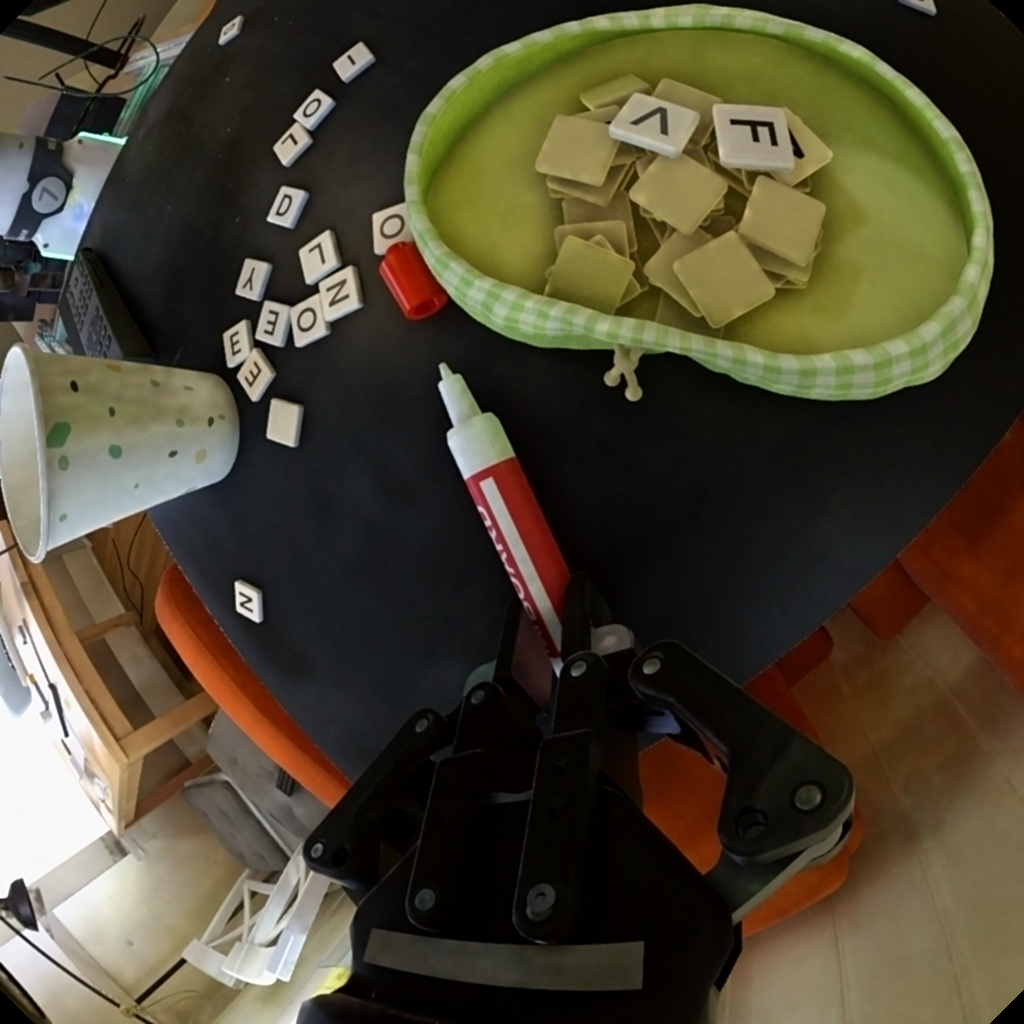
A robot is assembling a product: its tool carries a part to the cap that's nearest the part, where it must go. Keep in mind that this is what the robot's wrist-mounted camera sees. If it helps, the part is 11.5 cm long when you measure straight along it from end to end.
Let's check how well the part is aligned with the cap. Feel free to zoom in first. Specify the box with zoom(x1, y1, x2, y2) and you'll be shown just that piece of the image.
zoom(330, 250, 570, 490)
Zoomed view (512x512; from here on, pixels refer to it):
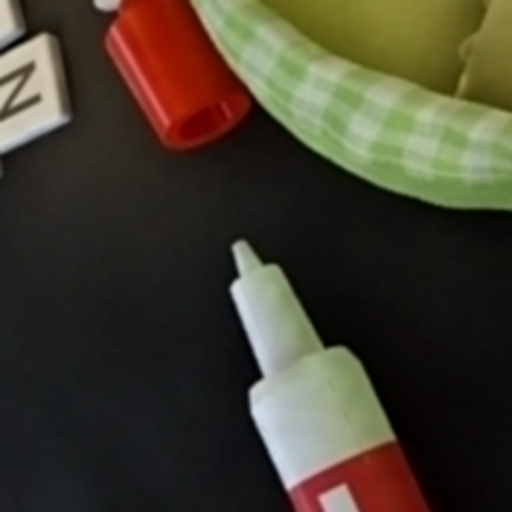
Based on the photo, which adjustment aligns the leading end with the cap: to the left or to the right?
right
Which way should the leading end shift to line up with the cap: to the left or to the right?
right
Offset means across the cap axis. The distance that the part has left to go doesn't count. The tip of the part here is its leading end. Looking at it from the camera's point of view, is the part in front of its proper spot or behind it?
front
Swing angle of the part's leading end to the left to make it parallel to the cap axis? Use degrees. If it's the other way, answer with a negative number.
2
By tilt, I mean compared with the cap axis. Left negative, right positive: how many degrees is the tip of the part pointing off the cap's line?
2°
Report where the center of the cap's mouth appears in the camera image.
(207, 121)
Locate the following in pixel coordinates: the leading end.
(238, 243)
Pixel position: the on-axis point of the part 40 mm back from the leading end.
(347, 477)
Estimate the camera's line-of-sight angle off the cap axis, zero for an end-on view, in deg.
66°
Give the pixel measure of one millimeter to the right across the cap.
6.0
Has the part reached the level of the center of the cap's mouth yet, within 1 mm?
no
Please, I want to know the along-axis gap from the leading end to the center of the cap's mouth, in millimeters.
24.2 mm
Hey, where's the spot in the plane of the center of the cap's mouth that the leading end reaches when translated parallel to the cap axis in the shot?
(173, 118)
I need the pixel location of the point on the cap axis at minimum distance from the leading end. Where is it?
(271, 241)
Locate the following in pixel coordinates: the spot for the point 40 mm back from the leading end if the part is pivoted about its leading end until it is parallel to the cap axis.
(357, 472)
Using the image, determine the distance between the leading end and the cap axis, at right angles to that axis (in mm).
8.7 mm
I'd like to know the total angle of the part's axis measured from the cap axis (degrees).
2°
